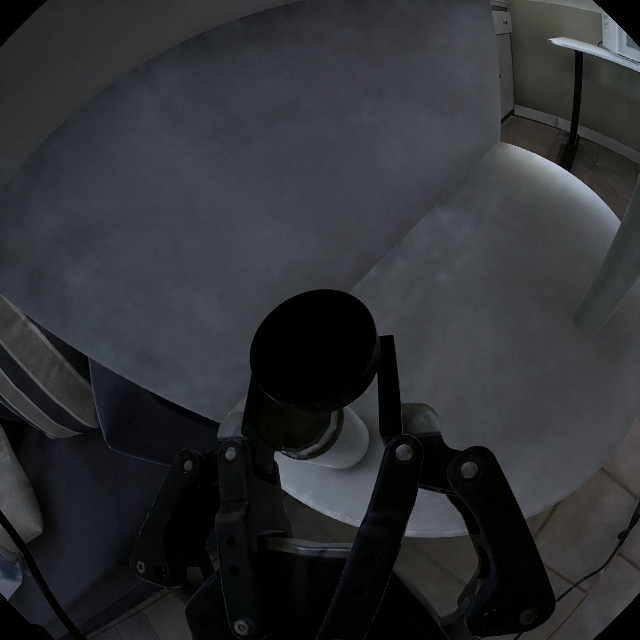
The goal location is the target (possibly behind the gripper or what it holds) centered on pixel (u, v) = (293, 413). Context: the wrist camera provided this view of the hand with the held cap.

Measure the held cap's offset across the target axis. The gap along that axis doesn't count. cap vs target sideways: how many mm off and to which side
24.7 mm, right
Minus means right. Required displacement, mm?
24.7 mm
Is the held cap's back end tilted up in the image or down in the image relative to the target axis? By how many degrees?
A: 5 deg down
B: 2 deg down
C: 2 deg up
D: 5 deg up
D
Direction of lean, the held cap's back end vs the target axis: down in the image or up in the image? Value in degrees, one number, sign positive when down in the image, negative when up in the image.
-5
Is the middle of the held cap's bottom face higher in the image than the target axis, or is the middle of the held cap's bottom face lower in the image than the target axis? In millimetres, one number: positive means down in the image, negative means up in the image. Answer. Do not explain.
-10.7
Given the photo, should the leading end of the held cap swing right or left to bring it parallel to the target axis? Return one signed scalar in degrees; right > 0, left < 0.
0
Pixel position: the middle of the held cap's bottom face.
x=319, y=356
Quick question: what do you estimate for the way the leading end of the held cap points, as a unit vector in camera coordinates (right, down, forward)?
[0.31, 0.59, 0.75]
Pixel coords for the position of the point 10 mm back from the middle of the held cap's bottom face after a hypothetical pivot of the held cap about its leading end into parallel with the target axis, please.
x=309, y=343
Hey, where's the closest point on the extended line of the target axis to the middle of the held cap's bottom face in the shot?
x=257, y=390
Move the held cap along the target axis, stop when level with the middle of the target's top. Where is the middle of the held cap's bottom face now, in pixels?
x=342, y=386
